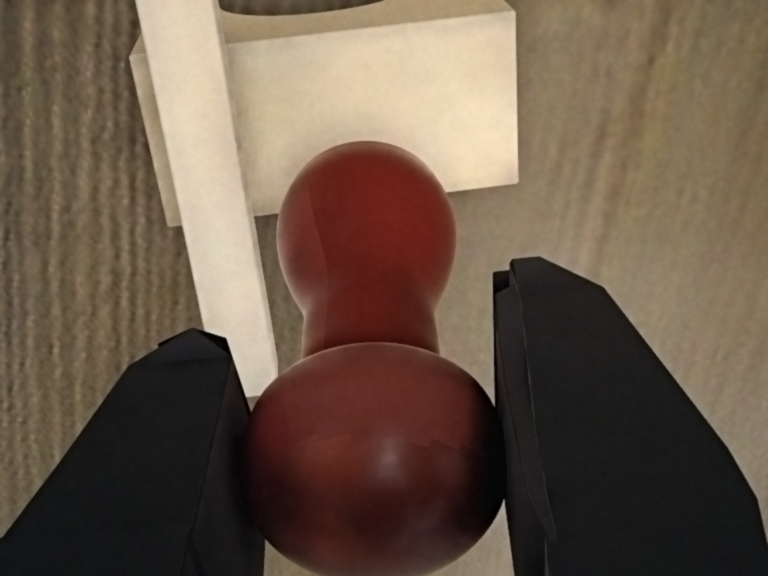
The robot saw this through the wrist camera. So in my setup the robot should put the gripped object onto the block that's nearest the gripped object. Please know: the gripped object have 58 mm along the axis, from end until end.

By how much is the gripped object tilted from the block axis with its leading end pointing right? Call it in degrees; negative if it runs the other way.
6
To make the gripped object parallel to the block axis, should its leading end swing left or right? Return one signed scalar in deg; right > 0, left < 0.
-6
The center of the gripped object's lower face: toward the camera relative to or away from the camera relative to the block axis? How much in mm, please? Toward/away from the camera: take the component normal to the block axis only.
away, 4.1 mm
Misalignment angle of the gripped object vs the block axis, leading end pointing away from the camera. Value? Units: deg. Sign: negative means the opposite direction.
-8
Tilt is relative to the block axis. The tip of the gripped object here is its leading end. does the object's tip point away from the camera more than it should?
no
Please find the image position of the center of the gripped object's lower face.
(365, 207)
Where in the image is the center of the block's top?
(382, 118)
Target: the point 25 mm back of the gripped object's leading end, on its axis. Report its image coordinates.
(369, 321)
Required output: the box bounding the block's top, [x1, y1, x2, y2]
[229, 9, 519, 217]
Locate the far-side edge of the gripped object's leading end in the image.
(383, 269)
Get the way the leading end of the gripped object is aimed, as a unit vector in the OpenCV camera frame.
[-0.03, -0.62, 0.78]
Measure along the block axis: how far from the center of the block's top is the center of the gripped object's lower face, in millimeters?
23.0 mm
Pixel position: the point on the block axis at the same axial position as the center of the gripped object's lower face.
(399, 171)
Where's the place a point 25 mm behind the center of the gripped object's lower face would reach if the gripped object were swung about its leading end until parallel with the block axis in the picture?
(383, 293)
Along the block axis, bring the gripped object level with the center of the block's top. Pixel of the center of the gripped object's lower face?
(353, 150)
